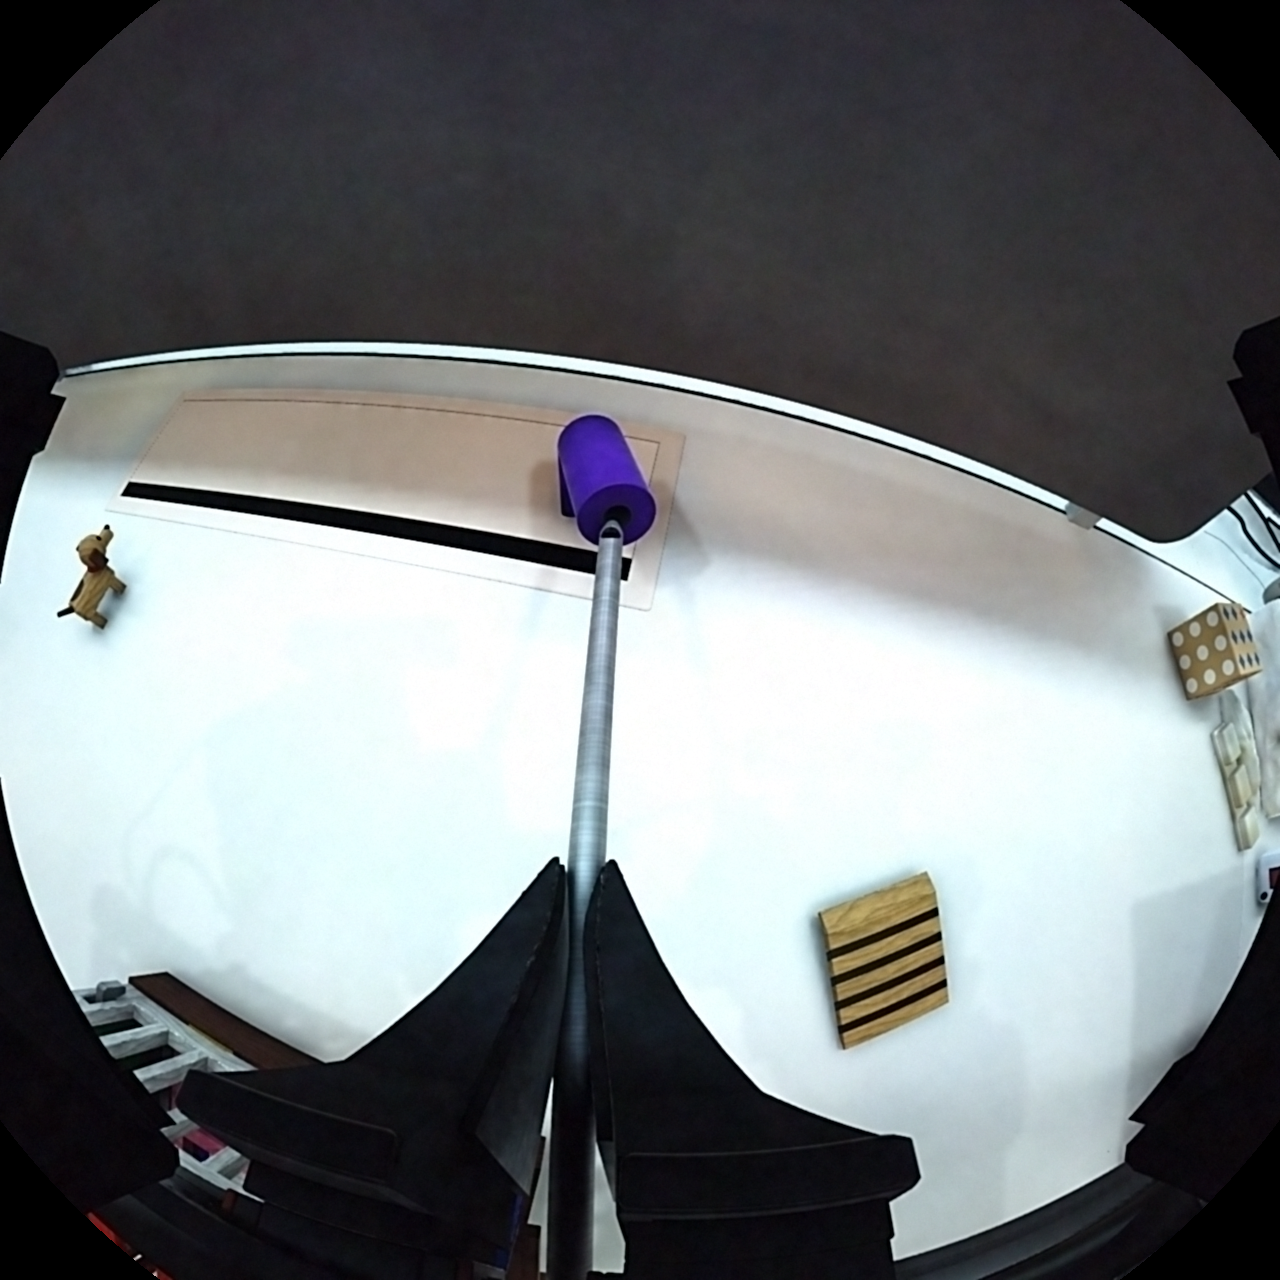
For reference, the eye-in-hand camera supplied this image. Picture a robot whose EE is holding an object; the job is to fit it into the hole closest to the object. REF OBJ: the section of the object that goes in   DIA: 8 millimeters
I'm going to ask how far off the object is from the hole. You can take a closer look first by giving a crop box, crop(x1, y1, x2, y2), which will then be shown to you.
crop(550, 480, 650, 580)
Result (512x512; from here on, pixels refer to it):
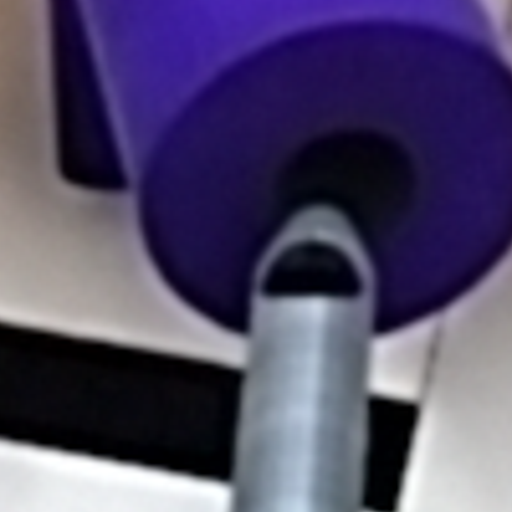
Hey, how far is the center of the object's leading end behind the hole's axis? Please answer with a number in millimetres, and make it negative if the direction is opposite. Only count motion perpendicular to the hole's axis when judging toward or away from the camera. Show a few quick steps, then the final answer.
Leading end at (320, 230), hole at (345, 189)
Gap along the axis ≈ 7.7 mm
Pushed straight in, it lands at (297, 165)
Its miss has a component of 39.3 px toward the viewer
Scale that way ≈ 11.1 px/mm
Offset = 39.3 / 11.1 = 3.5 mm
Answer: -3.5
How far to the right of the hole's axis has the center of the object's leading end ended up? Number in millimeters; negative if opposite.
-2.6
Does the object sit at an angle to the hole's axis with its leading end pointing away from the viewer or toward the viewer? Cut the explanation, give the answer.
away
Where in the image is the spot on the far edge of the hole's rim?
(364, 243)
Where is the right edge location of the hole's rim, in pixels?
(415, 165)
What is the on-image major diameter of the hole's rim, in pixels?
150 px
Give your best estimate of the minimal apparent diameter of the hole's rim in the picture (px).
115 px
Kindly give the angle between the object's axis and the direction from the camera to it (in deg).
35°
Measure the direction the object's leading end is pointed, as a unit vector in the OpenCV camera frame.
[0.01, -0.72, 0.69]
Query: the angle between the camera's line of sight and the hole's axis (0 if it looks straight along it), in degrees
39°
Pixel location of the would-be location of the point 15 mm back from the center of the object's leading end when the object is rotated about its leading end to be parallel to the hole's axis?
(368, 370)
